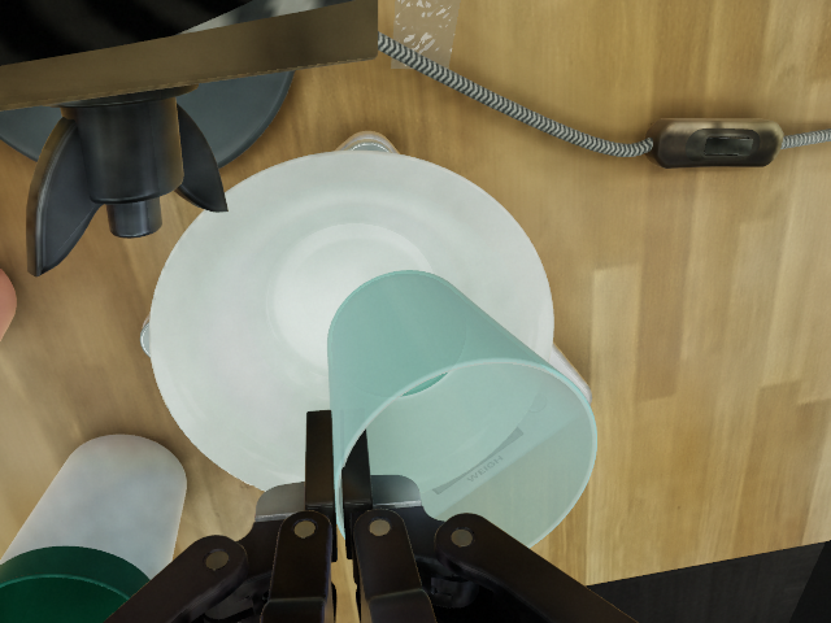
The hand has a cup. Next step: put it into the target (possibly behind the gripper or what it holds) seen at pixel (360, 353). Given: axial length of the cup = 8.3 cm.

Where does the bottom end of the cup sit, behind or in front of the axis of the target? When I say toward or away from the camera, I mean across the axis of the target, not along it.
in front
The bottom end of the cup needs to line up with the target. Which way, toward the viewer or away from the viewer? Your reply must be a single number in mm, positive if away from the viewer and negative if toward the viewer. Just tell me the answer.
7.0
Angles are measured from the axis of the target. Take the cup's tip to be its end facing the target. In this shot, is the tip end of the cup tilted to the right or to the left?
It's tilted to the left.
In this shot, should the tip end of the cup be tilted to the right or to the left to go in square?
It should be tilted to the right.
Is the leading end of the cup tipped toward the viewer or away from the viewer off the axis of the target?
toward
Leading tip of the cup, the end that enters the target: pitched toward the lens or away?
Toward the lens
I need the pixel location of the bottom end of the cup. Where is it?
[400, 336]
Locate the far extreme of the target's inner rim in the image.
[386, 498]
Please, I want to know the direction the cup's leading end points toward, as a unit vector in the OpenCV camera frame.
[-0.27, -0.44, 0.86]
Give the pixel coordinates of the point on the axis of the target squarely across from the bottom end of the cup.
[360, 358]
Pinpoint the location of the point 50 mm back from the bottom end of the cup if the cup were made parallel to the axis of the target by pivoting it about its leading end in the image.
[417, 410]
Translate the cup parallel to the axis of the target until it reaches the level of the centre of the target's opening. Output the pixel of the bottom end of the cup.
[398, 331]
